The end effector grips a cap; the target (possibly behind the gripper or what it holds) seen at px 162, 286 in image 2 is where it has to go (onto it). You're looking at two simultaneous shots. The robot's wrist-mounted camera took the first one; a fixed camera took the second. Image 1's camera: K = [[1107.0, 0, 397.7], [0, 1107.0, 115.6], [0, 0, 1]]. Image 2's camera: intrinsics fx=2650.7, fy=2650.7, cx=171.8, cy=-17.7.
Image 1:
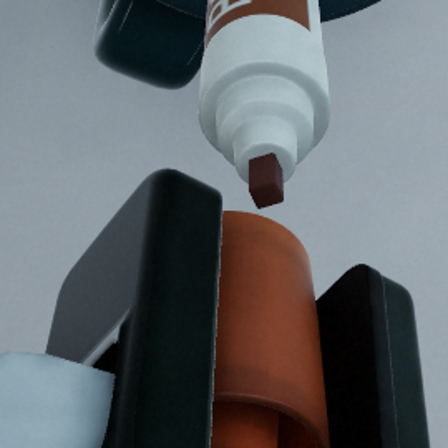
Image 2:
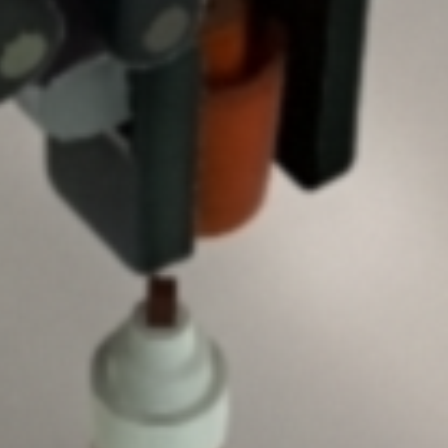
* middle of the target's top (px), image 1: (266, 196)
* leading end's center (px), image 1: (228, 272)
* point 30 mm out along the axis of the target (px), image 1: (268, 387)
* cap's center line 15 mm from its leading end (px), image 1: (226, 376)
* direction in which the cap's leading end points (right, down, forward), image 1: [-0.11, -0.57, 0.81]
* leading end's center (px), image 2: (193, 183)
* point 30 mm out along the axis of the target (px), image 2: (167, 119)
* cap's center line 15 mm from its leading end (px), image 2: (197, 97)
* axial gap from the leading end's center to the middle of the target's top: 15.4 mm
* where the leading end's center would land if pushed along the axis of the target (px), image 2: (189, 266)
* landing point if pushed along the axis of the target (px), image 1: (230, 183)

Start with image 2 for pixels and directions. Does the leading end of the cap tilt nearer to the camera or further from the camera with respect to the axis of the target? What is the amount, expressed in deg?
0°

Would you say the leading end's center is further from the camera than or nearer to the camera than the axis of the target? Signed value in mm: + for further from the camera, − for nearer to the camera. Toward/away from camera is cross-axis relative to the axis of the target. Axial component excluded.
+3.4

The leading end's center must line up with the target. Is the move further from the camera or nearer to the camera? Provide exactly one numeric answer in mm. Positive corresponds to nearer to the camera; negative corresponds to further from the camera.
+3.4

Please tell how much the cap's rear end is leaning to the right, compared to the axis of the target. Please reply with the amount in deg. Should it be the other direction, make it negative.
+1

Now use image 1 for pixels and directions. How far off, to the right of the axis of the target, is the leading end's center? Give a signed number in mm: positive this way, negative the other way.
-4.3

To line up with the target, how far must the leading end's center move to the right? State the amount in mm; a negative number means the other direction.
+4.3
